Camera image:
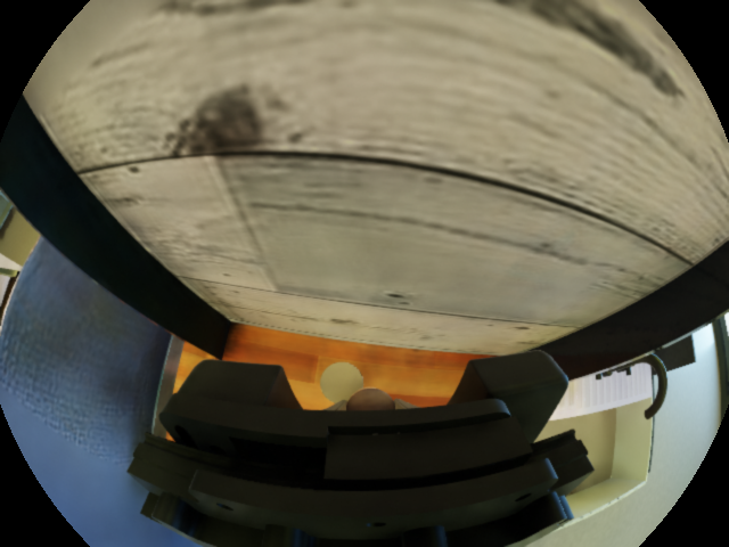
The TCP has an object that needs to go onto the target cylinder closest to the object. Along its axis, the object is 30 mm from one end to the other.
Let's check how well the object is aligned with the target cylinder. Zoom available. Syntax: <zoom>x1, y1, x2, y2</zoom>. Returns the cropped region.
<zoom>290, 330, 470, 510</zoom>
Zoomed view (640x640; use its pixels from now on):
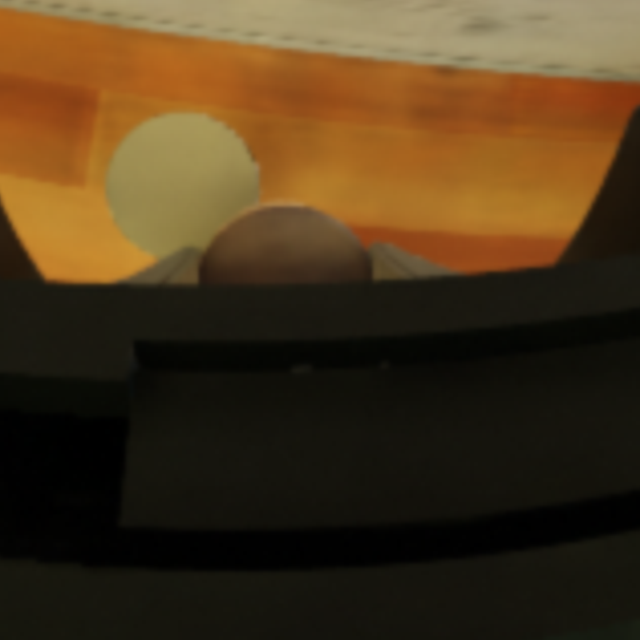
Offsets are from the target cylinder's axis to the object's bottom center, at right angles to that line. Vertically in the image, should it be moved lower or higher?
Higher
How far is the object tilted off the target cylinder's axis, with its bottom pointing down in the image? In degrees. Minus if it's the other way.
-3
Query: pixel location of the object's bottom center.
[280, 275]
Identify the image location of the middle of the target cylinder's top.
[182, 186]
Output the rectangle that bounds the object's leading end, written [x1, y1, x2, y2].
[202, 201, 357, 348]
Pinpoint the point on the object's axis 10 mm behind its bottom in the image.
[282, 280]
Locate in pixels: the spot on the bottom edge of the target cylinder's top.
[181, 263]
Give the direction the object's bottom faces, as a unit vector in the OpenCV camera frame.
[-0.02, 0.39, 0.92]
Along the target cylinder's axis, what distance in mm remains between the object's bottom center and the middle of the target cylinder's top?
Unclear when looking along the axis: roughly 0 to 9 mm. A look from the side would help.
